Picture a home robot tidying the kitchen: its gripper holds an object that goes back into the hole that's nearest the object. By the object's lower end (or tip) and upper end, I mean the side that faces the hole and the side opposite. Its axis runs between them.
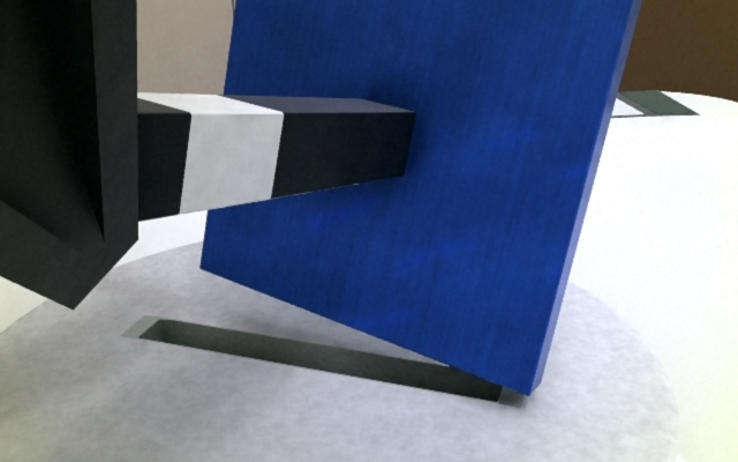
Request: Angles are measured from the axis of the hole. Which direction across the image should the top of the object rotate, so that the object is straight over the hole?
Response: Left
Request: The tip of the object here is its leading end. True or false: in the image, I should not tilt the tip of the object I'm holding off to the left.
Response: True
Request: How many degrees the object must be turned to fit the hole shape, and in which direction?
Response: 11.0° counterclockwise
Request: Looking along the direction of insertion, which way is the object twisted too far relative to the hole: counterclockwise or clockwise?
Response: clockwise
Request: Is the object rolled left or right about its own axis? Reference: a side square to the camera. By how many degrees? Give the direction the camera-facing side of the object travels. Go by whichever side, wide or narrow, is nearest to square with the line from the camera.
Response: left, 25.7°
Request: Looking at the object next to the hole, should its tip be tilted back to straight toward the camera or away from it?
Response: Its tip should be tilted back away from the camera.
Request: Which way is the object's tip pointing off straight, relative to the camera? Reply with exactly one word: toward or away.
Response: toward
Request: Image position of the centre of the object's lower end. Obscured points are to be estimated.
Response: (355, 321)
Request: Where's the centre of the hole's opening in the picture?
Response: (312, 356)
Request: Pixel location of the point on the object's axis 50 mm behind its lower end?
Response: (403, 73)
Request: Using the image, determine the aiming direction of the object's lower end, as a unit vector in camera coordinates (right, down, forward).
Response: [-0.18, 0.95, 0.25]
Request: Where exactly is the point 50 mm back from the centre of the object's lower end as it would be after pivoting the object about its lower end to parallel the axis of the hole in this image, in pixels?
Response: (350, 73)
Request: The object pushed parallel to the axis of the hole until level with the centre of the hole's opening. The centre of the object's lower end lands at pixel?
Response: (356, 351)
